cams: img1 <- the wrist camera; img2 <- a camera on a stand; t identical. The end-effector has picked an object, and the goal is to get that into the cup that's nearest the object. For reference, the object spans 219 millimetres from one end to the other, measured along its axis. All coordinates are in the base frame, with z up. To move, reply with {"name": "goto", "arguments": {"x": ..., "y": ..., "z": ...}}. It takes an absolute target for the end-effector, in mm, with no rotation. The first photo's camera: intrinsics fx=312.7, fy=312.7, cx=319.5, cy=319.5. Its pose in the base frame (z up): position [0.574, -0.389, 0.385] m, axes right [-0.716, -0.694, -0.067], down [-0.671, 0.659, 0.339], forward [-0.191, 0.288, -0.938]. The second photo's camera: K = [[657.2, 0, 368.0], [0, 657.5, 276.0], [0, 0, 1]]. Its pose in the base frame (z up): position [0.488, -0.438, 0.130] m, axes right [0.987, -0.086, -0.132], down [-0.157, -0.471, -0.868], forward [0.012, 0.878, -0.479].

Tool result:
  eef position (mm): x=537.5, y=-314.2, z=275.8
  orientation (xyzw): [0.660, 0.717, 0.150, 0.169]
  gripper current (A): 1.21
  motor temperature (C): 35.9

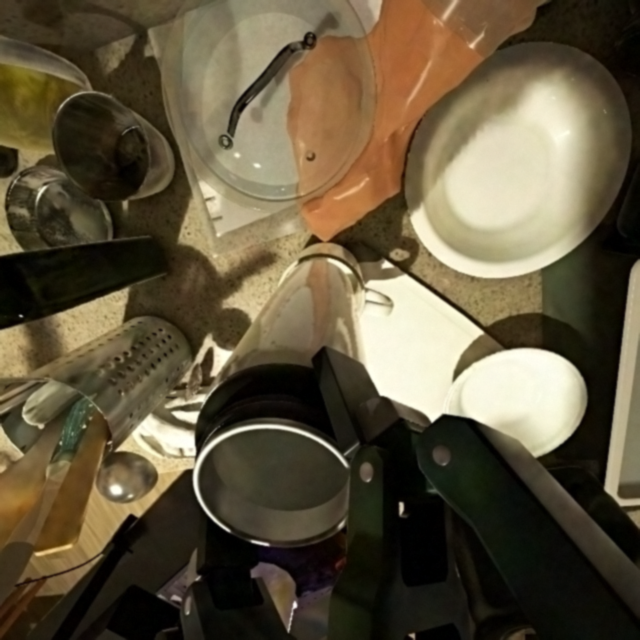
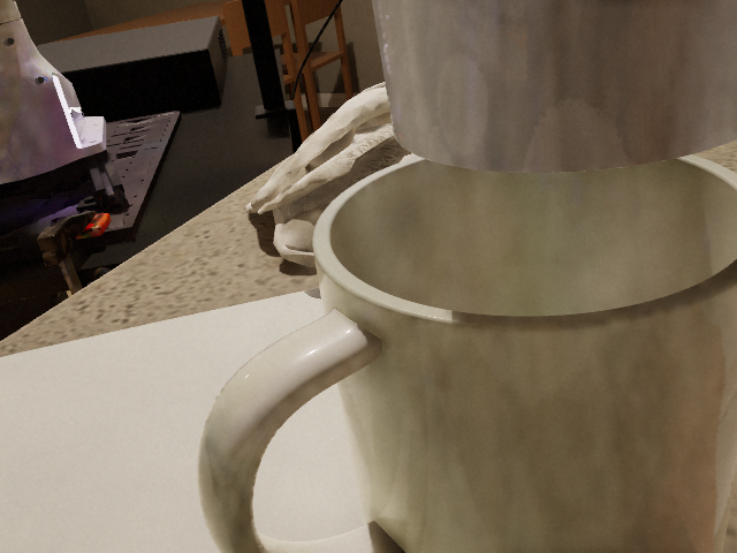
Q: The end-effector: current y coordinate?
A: -314.2
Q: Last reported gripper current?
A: 1.21 A
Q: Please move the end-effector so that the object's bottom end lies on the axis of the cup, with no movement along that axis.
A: {"name": "goto", "arguments": {"x": 529.8, "y": -309.0, "z": 275.8}}
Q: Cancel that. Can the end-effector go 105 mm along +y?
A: {"name": "goto", "arguments": {"x": 537.5, "y": -209.2, "z": 275.8}}
